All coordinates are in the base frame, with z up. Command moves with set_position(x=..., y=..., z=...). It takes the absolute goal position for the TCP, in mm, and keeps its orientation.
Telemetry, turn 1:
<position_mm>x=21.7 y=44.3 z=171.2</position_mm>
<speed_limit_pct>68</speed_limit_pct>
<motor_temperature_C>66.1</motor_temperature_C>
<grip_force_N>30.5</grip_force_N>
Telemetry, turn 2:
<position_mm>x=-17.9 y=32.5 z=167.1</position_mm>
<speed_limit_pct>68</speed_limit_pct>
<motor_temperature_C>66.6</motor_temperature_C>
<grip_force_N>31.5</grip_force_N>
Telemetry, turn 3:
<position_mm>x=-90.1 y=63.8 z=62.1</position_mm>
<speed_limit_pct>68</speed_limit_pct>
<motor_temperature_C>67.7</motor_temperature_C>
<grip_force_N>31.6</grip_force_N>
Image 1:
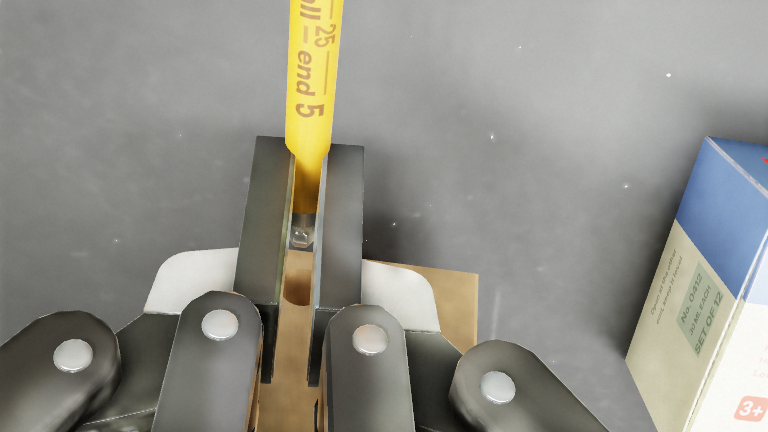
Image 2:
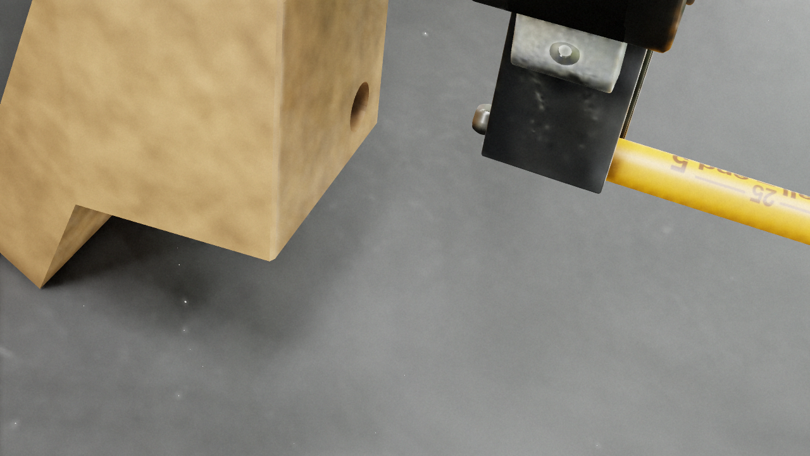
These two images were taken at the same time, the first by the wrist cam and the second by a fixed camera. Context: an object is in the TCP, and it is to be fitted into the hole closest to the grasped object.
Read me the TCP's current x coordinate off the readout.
-90.1 mm

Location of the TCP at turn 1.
x=21.7 y=44.3 z=171.2

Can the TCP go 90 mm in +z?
set_position(x=-90.1, y=63.8, z=152.1)

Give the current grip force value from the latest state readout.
31.6 N
